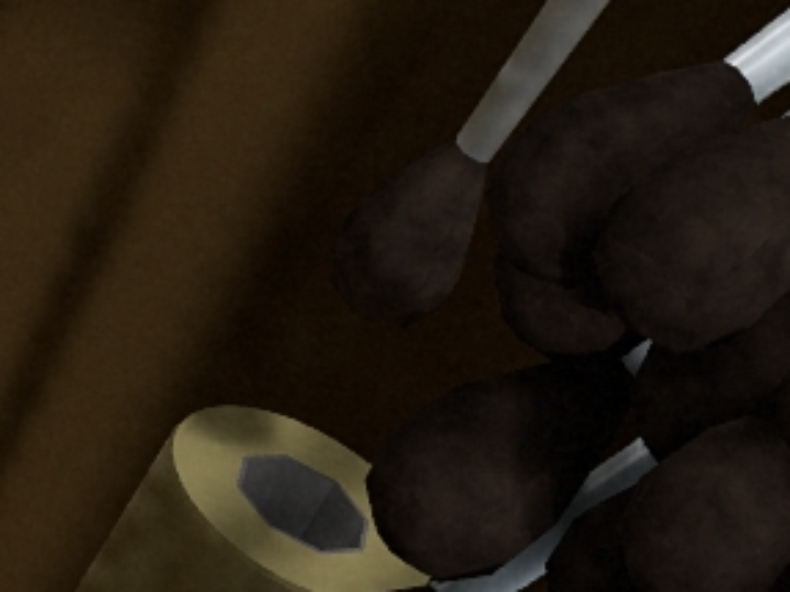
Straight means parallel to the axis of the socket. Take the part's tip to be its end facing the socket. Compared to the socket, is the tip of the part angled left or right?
Left.
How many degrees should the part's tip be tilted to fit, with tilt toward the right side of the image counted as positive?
3°
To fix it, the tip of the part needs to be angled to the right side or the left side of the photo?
It needs to be angled to the right side.
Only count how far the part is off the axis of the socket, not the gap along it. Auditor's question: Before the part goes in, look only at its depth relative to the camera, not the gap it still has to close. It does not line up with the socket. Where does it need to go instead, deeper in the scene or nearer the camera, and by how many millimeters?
Nearer the camera, 5.0 mm
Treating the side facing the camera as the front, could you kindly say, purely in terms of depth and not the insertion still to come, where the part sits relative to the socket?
Behind it
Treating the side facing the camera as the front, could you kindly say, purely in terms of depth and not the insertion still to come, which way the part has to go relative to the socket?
Toward the front
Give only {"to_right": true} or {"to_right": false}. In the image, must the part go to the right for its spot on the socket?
{"to_right": true}
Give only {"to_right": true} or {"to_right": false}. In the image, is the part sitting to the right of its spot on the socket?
{"to_right": false}
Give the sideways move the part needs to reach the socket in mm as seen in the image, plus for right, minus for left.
+5.3 mm
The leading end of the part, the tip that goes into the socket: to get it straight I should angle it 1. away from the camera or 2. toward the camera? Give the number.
1
